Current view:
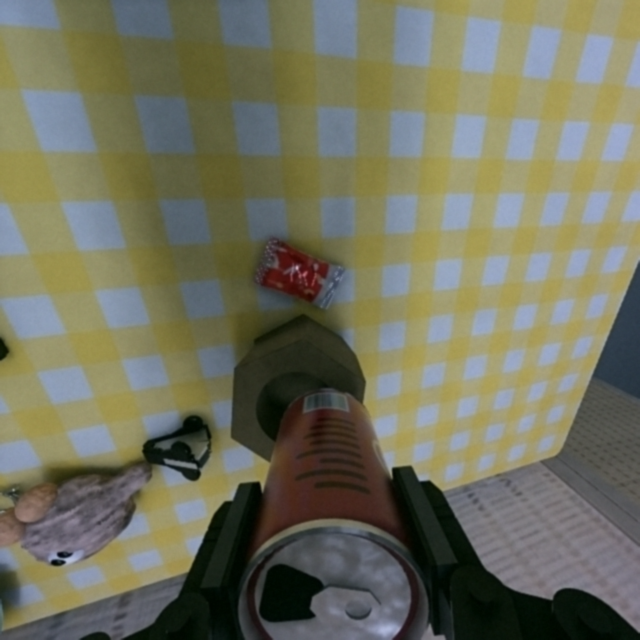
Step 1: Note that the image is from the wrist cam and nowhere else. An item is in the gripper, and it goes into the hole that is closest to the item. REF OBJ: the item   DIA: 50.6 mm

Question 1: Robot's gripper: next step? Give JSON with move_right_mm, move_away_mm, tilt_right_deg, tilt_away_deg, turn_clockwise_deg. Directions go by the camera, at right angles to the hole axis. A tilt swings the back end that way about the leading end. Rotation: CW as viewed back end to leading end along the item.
{"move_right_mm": -18.5, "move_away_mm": 4.1, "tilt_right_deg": -1, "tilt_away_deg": 1, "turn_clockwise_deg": 0}

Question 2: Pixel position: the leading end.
[326, 430]

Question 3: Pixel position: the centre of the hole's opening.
[296, 410]

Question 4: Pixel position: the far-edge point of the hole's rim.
[293, 447]

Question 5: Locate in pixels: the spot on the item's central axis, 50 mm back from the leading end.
[329, 502]

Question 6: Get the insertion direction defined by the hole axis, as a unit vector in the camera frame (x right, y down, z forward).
[0.01, -0.18, 0.98]

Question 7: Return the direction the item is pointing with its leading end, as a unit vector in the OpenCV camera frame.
[0.00, -0.17, 0.99]

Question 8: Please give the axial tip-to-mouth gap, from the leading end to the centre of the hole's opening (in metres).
0.0258 m

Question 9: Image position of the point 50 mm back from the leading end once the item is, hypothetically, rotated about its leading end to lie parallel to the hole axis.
[327, 504]

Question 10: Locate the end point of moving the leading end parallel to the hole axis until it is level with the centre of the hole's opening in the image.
[326, 407]
